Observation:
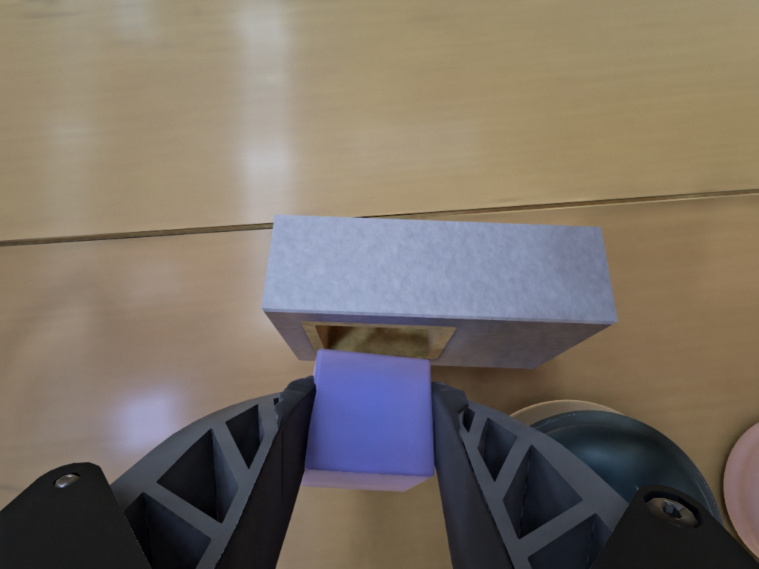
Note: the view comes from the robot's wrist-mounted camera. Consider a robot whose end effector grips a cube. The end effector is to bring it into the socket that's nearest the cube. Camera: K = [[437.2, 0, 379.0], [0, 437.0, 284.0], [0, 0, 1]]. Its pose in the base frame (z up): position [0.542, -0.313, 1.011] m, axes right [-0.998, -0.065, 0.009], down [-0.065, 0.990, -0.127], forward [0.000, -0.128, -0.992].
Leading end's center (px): [366, 372]
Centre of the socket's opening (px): [377, 342]
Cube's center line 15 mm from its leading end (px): [364, 426]
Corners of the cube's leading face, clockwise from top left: [318, 346], [431, 358], [405, 392], [310, 384]
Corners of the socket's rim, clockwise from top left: [314, 325], [442, 329], [427, 356], [326, 352]
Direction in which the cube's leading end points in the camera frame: [0.02, -0.84, 0.54]
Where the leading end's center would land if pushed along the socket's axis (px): [367, 347]
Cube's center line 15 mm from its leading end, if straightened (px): [363, 427]

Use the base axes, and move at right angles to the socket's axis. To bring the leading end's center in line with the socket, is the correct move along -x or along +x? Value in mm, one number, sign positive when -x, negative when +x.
2.8

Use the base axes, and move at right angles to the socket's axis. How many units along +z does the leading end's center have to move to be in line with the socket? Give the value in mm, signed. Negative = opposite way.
5.3

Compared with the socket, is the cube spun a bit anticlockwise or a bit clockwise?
clockwise

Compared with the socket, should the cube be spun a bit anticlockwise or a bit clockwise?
anticlockwise

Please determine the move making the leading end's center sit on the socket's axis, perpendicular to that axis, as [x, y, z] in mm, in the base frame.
[-2.8, -1.5, 5.3]

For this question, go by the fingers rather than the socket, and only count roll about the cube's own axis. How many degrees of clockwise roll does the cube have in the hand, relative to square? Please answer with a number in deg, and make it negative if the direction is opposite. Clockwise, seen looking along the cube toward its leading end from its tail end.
10

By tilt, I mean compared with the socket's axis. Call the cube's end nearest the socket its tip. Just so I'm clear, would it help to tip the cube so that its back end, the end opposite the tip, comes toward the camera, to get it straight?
No

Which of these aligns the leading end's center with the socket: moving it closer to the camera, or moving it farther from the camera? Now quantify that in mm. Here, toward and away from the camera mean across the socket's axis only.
5.5 mm closer

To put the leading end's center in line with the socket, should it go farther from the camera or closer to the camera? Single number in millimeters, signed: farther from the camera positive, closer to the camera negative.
-5.5

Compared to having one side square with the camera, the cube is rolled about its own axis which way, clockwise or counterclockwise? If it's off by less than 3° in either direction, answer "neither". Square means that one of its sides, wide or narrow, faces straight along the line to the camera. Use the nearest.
Clockwise
